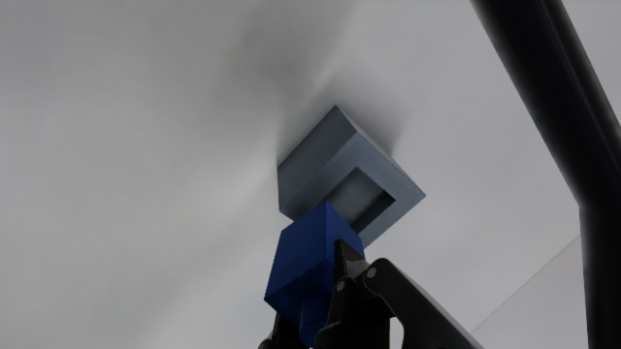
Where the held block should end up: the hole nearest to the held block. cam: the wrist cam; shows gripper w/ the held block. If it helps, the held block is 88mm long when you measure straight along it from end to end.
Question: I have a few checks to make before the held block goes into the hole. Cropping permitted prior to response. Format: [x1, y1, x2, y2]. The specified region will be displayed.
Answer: [180, 79, 450, 349]
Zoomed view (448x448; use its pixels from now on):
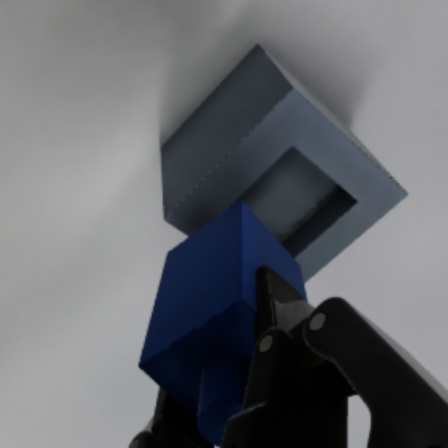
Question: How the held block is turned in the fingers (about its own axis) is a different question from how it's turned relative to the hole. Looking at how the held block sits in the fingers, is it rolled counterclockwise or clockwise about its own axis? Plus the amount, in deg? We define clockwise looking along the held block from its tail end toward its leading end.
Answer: Clockwise, 8°
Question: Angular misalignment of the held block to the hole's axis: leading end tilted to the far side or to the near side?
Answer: Far side
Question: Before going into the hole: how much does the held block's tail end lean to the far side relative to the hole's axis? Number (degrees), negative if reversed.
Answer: -9
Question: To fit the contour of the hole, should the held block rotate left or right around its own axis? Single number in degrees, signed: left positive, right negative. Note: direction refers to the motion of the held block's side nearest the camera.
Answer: 8
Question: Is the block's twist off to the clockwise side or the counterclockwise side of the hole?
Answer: clockwise
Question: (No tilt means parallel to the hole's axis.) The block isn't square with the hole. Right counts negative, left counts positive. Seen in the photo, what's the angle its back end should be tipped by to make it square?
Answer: -7°
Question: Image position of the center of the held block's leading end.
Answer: [233, 259]
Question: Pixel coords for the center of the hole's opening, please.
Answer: [289, 208]
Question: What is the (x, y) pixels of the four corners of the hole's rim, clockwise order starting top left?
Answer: [218, 216], [292, 145], [358, 201], [287, 264]
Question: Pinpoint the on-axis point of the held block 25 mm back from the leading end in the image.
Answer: [233, 292]
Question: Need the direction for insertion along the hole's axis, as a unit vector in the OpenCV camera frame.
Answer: [-0.12, -0.46, 0.88]
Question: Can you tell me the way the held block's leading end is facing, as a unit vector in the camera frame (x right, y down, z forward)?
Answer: [0.05, -0.36, 0.93]
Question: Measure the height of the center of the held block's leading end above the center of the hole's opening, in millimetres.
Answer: 24 mm
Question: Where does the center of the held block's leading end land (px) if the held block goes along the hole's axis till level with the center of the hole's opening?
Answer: [226, 229]
